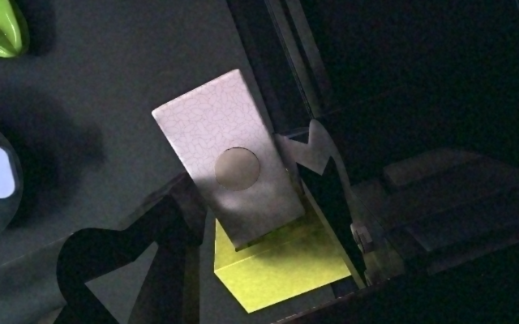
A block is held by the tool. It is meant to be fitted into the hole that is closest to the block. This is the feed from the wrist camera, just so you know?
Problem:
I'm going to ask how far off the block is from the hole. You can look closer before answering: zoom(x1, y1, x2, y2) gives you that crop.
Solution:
zoom(160, 54, 430, 324)
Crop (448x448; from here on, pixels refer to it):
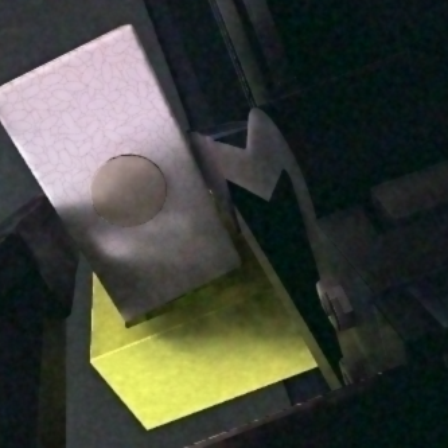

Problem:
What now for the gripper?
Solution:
Tilt the block's tail end 8.8° nearer to the camera, pivoting on its leading end. Twist it 6.9° clockwise, as seen from its tail end. Move the block 2.2 mm further from the camera. Then slide it straight in.

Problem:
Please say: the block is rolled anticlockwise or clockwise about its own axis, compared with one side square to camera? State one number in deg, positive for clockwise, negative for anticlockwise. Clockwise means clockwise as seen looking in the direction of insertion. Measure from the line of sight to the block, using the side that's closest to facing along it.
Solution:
4.4

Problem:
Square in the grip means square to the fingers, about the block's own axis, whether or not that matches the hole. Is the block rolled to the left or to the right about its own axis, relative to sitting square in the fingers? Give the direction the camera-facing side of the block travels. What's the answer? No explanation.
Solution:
Right
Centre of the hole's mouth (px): (179, 279)
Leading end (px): (178, 276)
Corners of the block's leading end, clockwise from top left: (120, 285), (222, 234), (244, 266), (126, 325)
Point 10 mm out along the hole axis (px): (166, 257)
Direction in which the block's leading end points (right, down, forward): [0.42, 0.84, 0.35]
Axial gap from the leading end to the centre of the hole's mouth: 3.3 mm
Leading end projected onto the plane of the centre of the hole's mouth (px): (182, 283)
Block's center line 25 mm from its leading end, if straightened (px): (142, 214)
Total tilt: 8.9°
